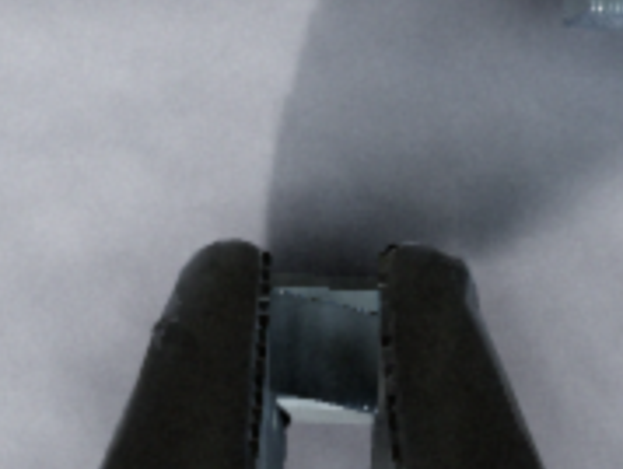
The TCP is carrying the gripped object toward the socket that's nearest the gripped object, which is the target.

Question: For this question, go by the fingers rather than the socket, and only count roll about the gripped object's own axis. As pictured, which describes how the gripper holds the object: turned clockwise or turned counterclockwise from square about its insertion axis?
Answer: It's held turned clockwise from square.
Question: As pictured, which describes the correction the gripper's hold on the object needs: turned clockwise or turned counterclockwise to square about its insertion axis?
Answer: It needs to be turned counterclockwise.
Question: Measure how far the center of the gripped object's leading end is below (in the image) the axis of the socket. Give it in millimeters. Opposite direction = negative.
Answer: 0
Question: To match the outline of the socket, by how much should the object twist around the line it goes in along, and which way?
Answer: Anticlockwise, 10°.
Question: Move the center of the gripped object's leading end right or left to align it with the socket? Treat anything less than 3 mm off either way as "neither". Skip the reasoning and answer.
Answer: neither
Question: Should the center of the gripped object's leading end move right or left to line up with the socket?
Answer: Left
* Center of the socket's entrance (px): (291, 346)
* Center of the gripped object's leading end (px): (317, 348)
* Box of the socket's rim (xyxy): [201, 284, 379, 410]
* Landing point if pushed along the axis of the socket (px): (317, 348)
